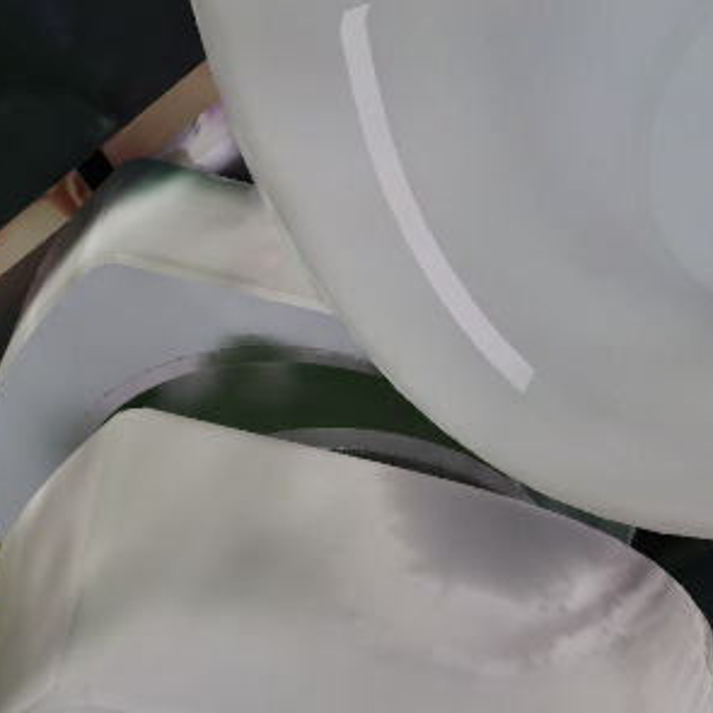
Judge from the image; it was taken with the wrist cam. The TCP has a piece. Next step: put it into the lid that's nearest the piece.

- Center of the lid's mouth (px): [299, 519]
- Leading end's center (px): [346, 581]
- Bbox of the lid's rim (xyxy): [75, 364, 524, 644]
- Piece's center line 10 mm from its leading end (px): [338, 688]
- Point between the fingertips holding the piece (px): [336, 705]
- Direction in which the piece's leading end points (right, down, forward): [0.08, -0.63, 0.77]
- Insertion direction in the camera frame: [0.08, -0.67, 0.73]
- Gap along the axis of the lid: 6.1 mm
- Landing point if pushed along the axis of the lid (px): [351, 520]
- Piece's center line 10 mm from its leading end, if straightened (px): [337, 692]
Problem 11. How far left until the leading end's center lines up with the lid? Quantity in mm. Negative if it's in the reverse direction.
4.5
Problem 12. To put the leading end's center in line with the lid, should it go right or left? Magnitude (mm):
Left, 4.5 mm
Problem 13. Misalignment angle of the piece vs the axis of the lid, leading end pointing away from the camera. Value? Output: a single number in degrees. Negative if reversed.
3
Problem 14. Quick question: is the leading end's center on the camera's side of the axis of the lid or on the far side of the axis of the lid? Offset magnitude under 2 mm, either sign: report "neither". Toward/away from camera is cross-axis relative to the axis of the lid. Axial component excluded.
neither
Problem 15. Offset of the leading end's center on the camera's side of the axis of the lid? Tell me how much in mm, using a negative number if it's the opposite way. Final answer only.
0.6
